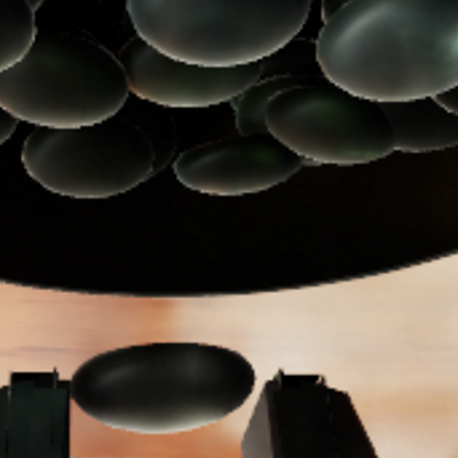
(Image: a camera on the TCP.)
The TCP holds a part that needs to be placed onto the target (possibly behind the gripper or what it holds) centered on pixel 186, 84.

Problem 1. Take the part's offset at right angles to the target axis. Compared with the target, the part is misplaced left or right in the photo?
Left
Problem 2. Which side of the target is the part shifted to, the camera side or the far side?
The camera side, 2.1 mm.
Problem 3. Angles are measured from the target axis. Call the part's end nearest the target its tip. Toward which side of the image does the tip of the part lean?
Left
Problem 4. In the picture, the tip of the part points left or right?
left
